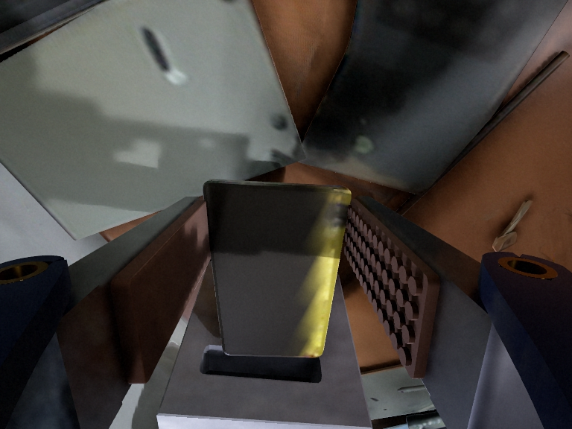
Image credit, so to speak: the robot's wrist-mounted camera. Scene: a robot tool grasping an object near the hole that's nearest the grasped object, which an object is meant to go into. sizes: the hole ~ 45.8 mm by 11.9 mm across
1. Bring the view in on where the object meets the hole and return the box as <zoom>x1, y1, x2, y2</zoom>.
<zoom>90, 79, 440, 429</zoom>
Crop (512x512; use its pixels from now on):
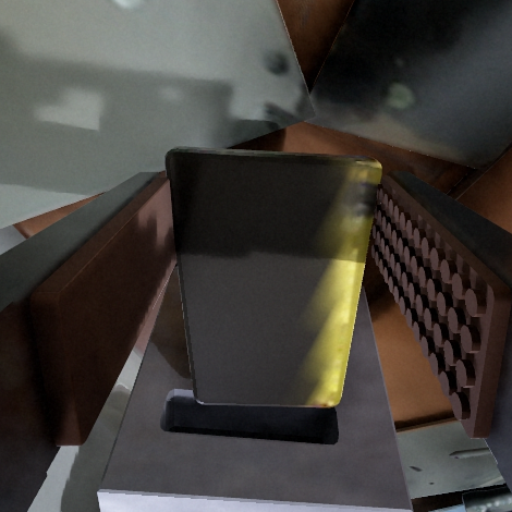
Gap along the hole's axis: 3.2 mm
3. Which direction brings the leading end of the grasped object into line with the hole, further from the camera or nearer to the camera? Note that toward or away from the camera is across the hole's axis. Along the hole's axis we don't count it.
Nearer
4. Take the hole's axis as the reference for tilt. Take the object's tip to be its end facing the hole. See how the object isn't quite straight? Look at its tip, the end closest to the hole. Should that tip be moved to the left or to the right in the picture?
Left
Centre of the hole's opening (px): (251, 416)
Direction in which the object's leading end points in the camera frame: [-0.04, 0.96, 0.29]
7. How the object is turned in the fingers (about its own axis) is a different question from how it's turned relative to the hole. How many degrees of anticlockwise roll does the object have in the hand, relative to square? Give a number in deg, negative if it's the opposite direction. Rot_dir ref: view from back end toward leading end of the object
0
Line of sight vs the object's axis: 48 degrees
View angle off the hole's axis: 32 degrees
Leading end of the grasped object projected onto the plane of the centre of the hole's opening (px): (266, 408)
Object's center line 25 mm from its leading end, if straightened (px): (279, 335)
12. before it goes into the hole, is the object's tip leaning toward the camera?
yes
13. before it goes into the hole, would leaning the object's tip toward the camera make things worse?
yes
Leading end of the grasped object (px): (267, 400)
